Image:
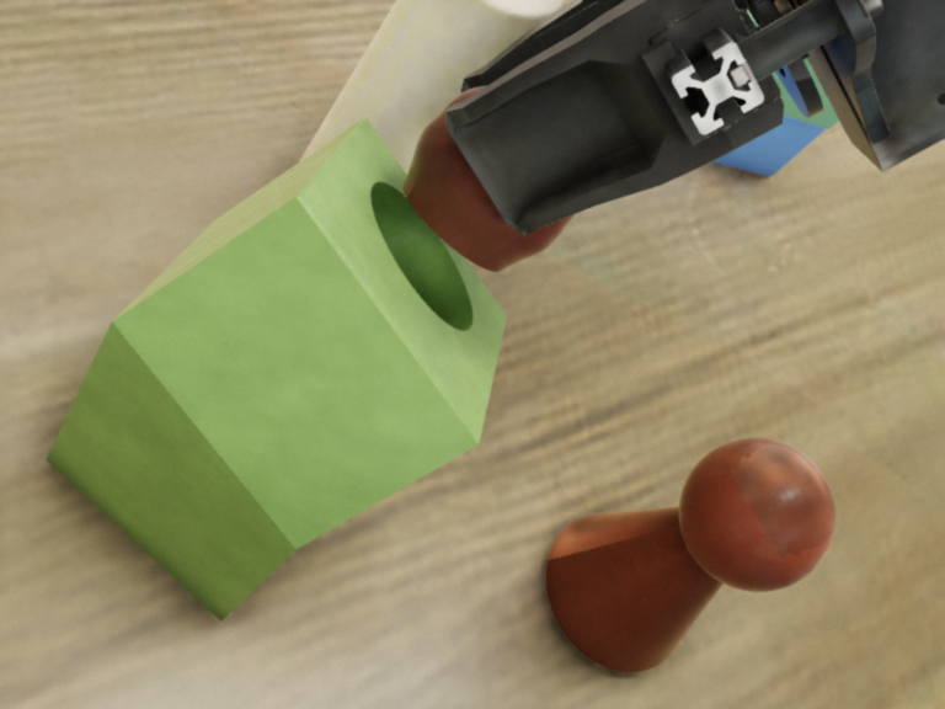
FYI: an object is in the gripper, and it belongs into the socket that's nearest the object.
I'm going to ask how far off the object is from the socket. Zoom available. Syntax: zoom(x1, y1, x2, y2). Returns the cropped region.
zoom(280, 140, 550, 410)
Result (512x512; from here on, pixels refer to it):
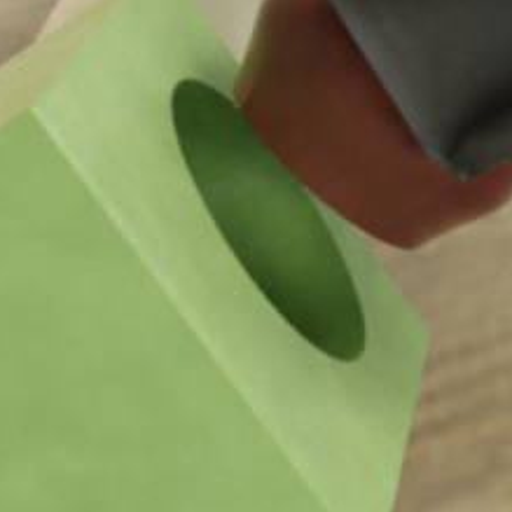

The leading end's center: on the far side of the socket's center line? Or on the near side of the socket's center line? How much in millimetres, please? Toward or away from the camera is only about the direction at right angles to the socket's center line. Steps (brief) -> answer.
Leading end at [329, 162], socket at [271, 219]
Gap along the axis ≈ 7.3 mm
Pushed straight in, it lands at [271, 199]
Its miss has a component of 10.2 px to the far side
Scale that way ≈ 2.82 px/mm
Offset = 10.2 / 2.82 = 3.6 mm
Final answer: far side, 3.6 mm

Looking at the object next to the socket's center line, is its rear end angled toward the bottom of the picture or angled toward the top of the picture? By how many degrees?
up, 15°

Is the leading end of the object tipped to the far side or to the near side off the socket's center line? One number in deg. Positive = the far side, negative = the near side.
+1

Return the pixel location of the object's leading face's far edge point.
[358, 144]

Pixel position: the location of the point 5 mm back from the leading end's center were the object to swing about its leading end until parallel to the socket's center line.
[370, 136]
